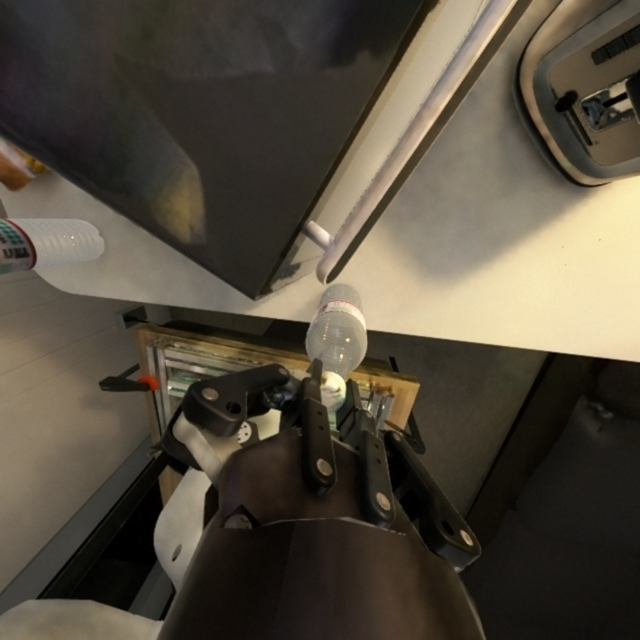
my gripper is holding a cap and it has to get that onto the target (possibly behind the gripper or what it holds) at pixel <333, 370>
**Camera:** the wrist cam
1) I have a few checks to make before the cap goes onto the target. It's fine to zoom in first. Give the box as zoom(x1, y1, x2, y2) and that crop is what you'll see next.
zoom(280, 320, 380, 420)
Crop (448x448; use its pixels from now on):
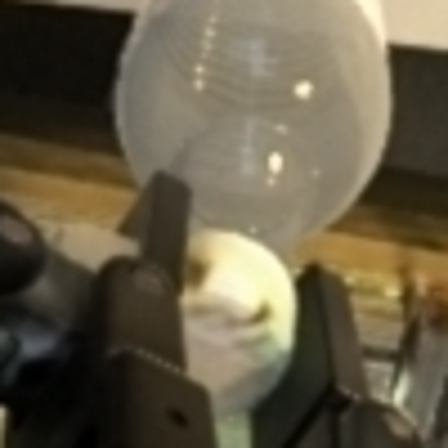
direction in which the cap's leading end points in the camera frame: [0.13, -0.36, 0.92]
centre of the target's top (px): [238, 224]
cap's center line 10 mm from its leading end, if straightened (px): [206, 339]
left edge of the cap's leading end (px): [132, 287]
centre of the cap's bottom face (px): [212, 299]

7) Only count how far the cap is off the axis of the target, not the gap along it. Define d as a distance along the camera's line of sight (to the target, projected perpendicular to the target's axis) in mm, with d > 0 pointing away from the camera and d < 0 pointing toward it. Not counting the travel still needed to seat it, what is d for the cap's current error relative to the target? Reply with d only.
-2

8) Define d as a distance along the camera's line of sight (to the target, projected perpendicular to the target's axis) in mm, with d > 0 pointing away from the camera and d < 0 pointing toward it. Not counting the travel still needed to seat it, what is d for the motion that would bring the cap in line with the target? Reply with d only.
2
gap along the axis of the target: 26 mm
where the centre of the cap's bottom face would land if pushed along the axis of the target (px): [224, 212]

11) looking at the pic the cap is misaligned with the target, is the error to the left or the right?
to the left

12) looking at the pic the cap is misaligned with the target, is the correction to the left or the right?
to the right
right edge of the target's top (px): [302, 233]
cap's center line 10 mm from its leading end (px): [206, 338]
